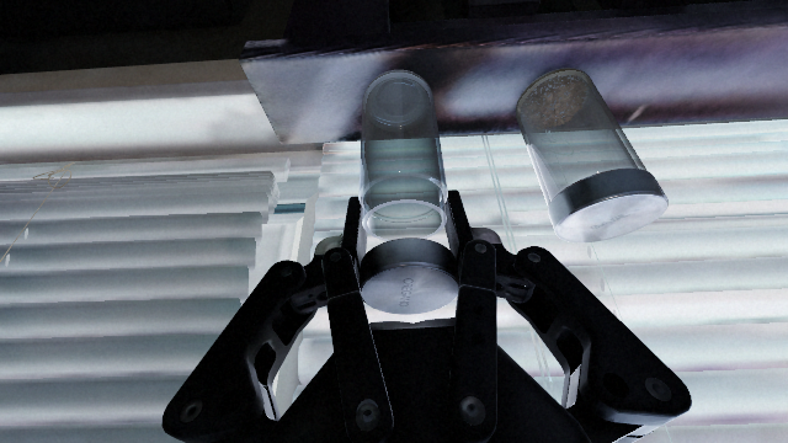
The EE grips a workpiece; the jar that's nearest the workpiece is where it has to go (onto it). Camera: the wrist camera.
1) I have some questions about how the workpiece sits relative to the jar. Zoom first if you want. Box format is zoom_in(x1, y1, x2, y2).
zoom_in(300, 160, 490, 350)
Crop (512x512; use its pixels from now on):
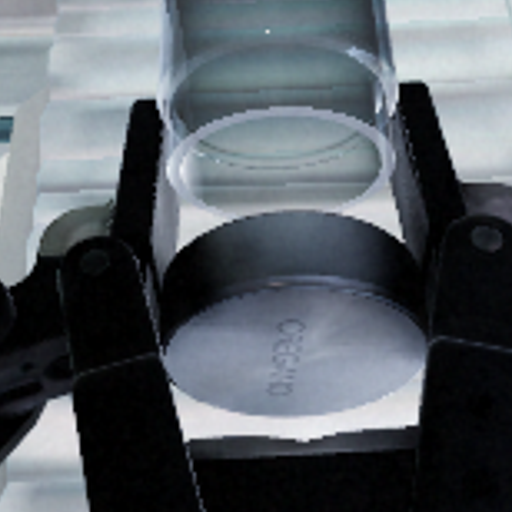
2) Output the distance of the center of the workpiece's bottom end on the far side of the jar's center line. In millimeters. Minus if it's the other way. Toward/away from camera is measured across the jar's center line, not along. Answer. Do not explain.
12.7
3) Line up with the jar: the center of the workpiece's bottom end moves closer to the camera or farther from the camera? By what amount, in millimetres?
Closer, 12.7 mm
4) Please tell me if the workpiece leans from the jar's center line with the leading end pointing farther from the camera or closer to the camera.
Farther
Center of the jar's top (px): (281, 172)
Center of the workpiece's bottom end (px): (290, 289)
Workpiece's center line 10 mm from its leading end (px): (293, 341)
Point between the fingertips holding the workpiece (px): (280, 127)
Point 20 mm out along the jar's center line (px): (286, 282)
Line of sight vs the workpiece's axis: 56.9 degrees
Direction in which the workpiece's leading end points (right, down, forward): [-0.02, -0.74, 0.67]
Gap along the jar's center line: 16.0 mm
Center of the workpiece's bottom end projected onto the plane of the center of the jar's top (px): (286, 207)
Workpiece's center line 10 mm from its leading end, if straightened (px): (293, 345)
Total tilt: 11.1 degrees
